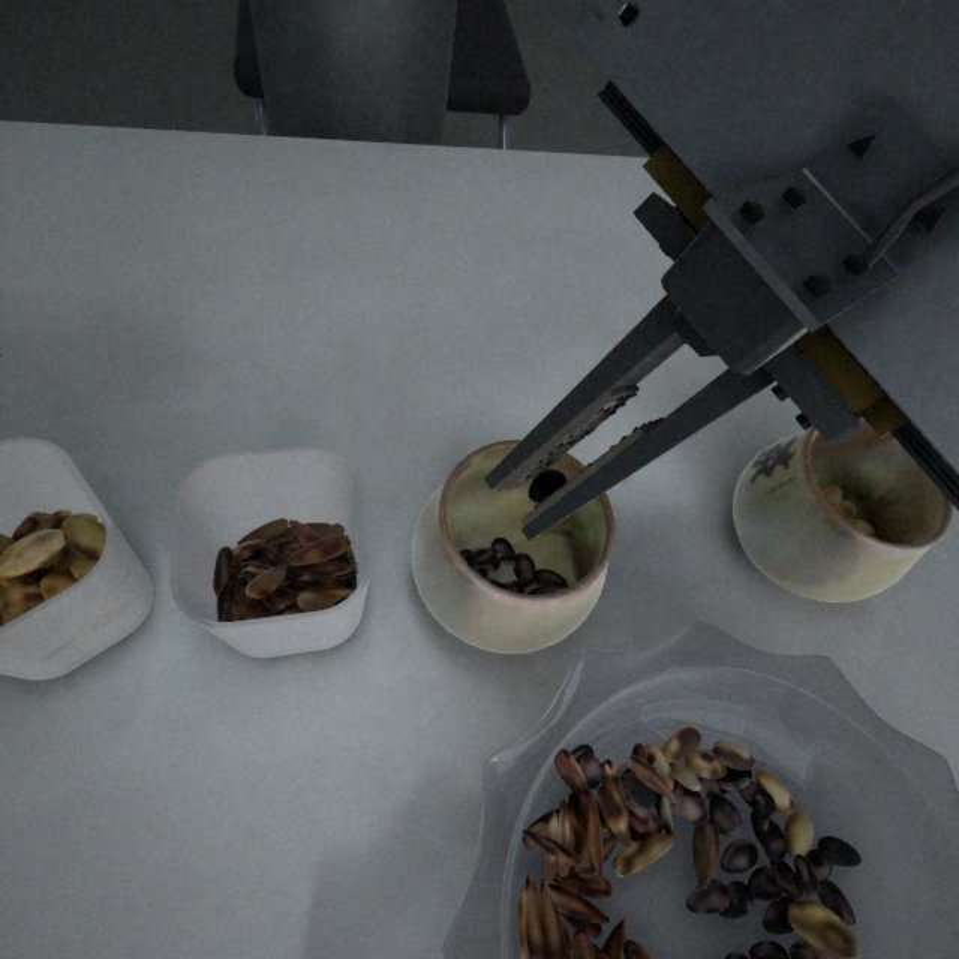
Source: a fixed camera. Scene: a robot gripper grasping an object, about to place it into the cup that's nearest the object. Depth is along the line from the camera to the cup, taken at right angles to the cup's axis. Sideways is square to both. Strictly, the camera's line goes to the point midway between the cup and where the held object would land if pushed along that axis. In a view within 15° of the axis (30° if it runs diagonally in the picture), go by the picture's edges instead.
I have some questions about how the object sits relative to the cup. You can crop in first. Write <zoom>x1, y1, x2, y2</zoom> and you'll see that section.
<zoom>350, 300, 690, 640</zoom>
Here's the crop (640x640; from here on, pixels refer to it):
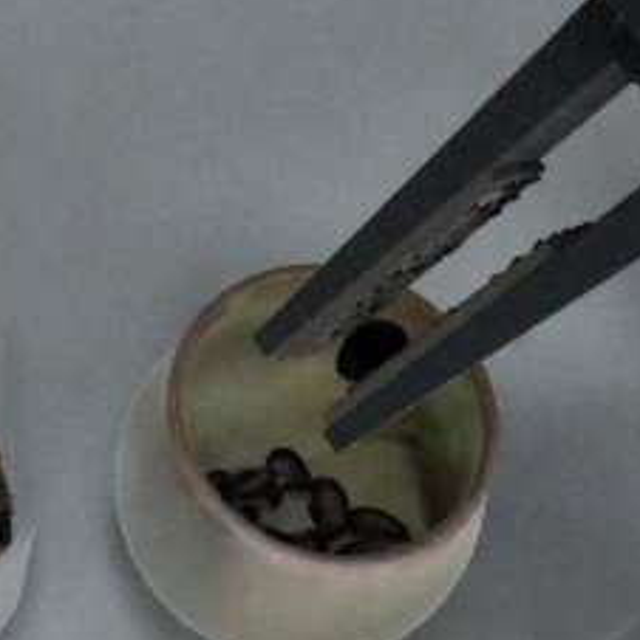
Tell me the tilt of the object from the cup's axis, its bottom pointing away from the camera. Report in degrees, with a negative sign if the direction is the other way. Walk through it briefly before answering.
If it were straight, the object would be seen about 31° from end-on
It's seen about 27° from end-on
Its back end leans 31 - 27 = 4° nearer to the camera, so its bottom points further from the camera
Answer: +4
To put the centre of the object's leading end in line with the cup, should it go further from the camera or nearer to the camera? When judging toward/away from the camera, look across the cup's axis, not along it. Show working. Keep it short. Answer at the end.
Bottom at x=369, y=354, cup at x=337, y=405
Gap along the axis ≈ 25.7 mm
Pushed straight in, it lands at x=336, y=416
Its miss has a component of 10.3 px nearer to the camera
Scale that way ≈ 4.58 px/mm
Offset = 10.3 / 4.58 = 2.2 mm
Answer: Further
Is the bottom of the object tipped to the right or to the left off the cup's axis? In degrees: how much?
Left, 3°
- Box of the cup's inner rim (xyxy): [182, 271, 488, 555]
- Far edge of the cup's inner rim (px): x=397, y=290
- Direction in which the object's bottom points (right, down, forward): [-0.16, 0.38, 0.91]
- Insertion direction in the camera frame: [-0.15, 0.47, 0.87]
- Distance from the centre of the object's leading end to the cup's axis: 2.4 mm
